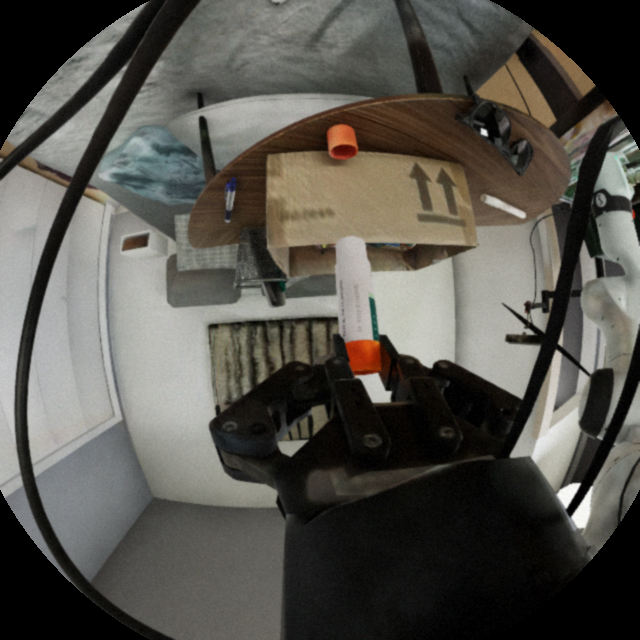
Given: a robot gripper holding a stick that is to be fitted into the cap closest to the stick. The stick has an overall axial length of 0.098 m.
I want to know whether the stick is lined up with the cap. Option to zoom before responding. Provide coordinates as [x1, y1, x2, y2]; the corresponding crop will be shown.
[160, 40, 470, 350]
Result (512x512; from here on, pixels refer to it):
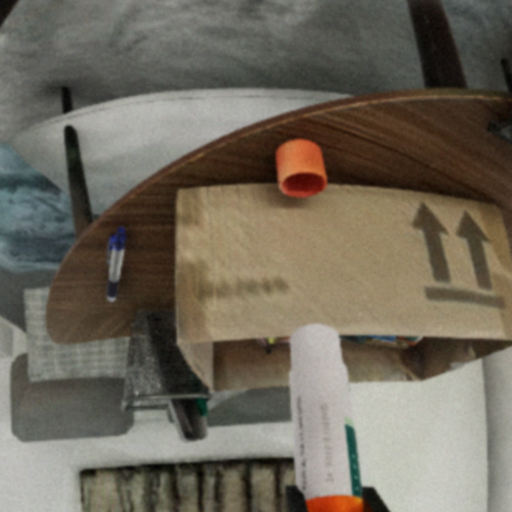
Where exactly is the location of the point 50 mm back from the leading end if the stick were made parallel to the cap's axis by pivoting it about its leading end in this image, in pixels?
[323, 443]
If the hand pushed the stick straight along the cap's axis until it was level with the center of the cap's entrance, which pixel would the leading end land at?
[295, 181]
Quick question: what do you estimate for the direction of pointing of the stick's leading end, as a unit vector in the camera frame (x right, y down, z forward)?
[-0.03, -0.94, 0.34]
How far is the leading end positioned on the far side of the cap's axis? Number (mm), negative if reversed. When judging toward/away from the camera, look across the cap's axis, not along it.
-4
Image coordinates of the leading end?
[314, 339]
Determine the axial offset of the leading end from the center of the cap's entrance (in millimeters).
92 mm
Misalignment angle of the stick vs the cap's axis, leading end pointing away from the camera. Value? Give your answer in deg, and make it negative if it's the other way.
+22
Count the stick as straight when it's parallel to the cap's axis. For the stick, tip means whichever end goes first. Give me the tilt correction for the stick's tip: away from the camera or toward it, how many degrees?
Toward the camera, 22°
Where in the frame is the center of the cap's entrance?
[303, 184]
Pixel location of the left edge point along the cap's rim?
[281, 187]
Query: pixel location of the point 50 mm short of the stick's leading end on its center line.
[324, 435]
